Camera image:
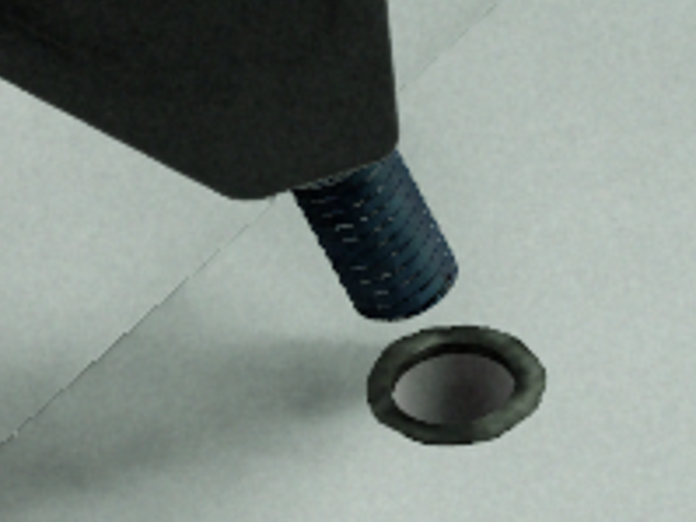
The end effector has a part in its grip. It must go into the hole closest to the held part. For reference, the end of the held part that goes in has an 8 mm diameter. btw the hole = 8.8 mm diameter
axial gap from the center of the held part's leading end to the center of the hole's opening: 8 mm
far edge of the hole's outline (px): (447, 342)
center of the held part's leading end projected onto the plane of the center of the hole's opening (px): (417, 367)
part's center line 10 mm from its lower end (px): (351, 184)
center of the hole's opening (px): (452, 383)
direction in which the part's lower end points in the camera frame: [0.40, 0.72, 0.56]

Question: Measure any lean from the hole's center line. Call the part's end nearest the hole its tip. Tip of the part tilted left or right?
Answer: Right

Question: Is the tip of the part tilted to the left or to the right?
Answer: The tip is tilted to the right.
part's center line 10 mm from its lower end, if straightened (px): (394, 178)
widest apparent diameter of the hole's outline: 124 px
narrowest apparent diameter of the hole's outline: 82 px

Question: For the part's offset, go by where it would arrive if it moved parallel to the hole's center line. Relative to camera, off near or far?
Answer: Far
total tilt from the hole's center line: 18°
